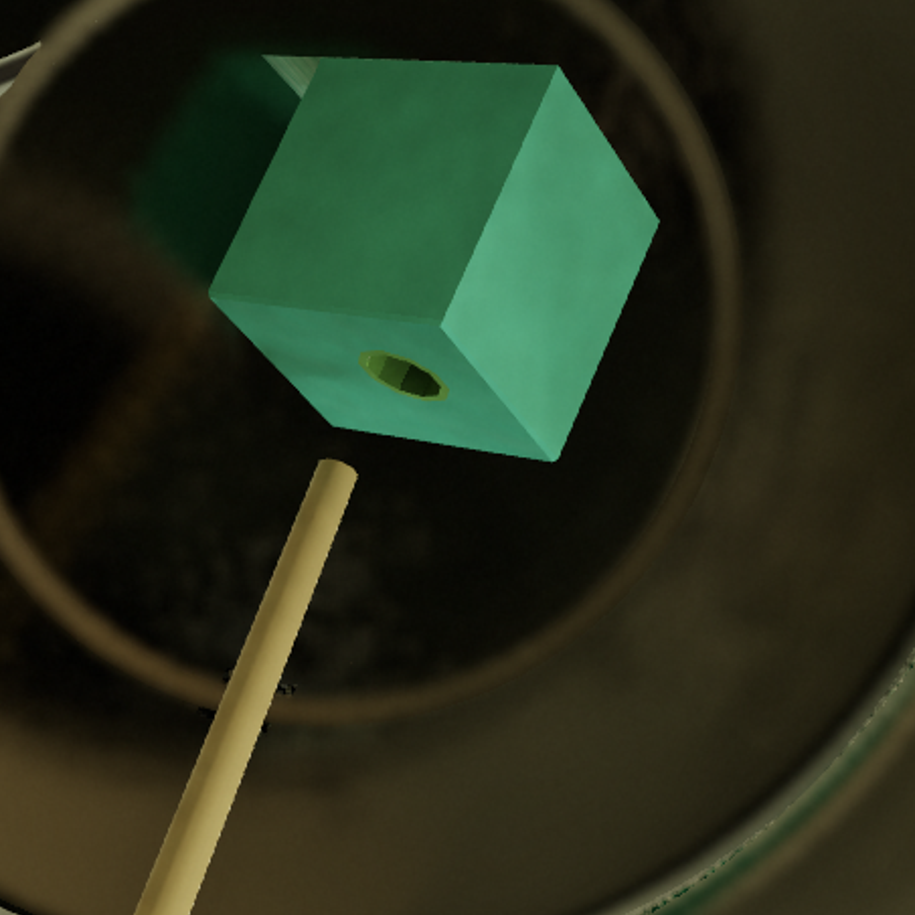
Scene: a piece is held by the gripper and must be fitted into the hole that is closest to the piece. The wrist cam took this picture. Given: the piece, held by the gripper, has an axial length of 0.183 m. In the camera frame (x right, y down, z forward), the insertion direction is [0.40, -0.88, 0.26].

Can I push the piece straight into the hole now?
Not yet. Swing the piece's tail end 3° to the left and 8° away from the viewer, pivoting on its leading end. Shift the piece 2.1 mm to the right and 1.9 mm toward the viewer. Then push it straight in.
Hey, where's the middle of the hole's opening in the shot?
(403, 376)
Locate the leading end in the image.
(337, 470)
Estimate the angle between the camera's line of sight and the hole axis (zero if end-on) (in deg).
69°
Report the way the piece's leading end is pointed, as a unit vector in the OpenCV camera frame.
[0.35, -0.86, 0.38]
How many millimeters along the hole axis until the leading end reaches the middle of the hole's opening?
11.7 mm
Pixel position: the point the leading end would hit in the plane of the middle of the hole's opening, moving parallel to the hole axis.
(382, 373)
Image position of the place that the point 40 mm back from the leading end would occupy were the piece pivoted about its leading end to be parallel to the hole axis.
(177, 821)
